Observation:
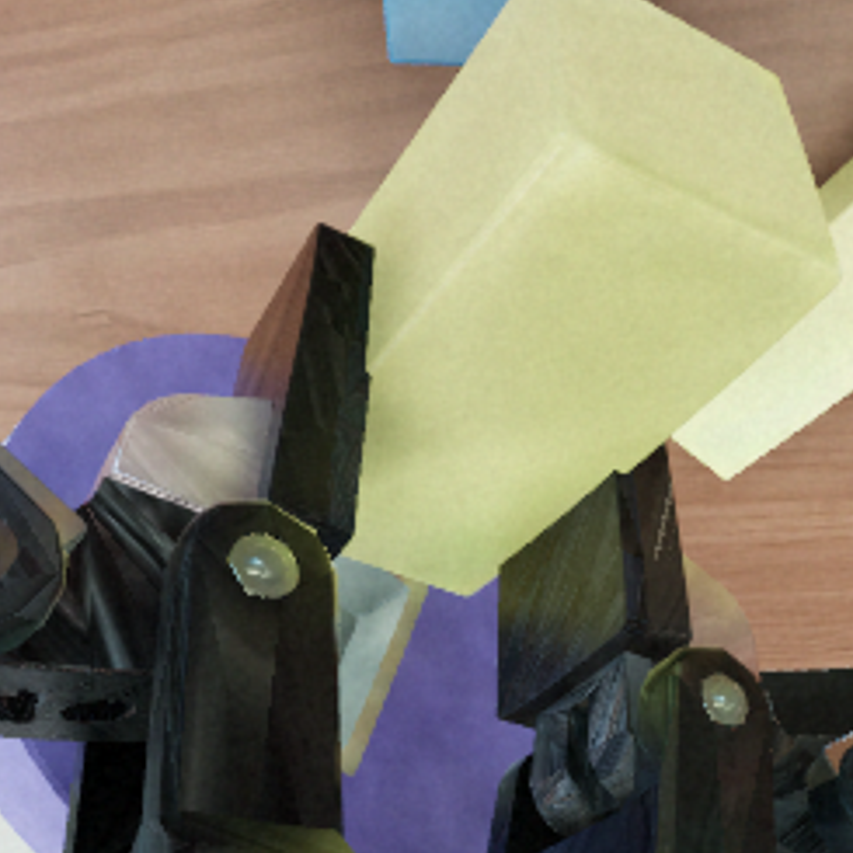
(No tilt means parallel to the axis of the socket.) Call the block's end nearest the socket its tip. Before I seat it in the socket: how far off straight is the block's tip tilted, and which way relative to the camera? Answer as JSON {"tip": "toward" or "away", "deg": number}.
{"tip": "away", "deg": 6}
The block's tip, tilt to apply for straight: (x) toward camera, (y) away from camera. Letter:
x
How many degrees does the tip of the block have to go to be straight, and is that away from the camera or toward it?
6°, toward the camera
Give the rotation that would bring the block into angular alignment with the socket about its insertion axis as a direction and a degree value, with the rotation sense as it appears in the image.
clockwise 16 deg
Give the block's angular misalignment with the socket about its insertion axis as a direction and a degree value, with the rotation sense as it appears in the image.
anticlockwise 16 deg
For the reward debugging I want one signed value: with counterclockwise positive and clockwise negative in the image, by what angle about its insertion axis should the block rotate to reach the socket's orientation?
-16°
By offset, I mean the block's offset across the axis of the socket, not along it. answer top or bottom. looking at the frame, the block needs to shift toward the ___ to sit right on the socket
bottom
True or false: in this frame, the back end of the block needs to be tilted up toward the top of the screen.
False
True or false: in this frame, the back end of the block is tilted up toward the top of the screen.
True
